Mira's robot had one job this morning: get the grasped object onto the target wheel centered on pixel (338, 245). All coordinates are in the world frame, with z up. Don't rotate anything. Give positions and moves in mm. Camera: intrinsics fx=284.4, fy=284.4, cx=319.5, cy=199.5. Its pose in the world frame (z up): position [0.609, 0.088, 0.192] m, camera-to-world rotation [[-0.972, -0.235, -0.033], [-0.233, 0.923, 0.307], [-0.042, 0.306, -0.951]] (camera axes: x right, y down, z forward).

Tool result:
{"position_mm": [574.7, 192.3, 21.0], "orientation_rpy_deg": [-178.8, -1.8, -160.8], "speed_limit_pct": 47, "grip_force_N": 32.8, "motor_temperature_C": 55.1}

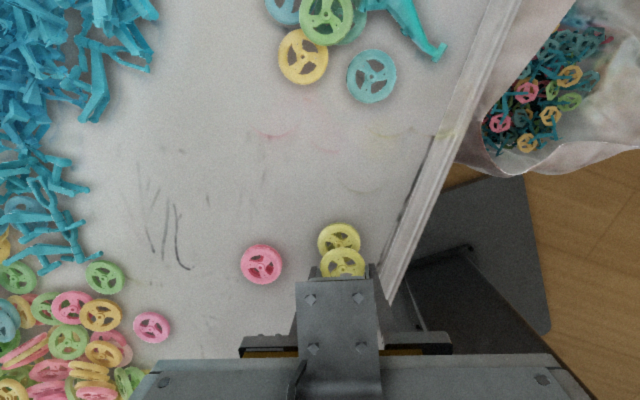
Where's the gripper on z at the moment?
21.0

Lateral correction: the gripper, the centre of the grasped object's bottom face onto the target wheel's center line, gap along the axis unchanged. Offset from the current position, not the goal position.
[4.6, -8.5, 0.0]

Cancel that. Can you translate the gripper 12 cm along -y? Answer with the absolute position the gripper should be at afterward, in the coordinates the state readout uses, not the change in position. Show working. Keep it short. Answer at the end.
Now at [574.7, 192.3, 21.0]
Move by [0.0, -120.0, 0.0]
x: 574.7 + 0.0 = 574.7
y: 192.3 - 120.0 = 72.3
z: 21.0 + 0.0 = 21.0
Answer: [574.7, 72.3, 21.0]
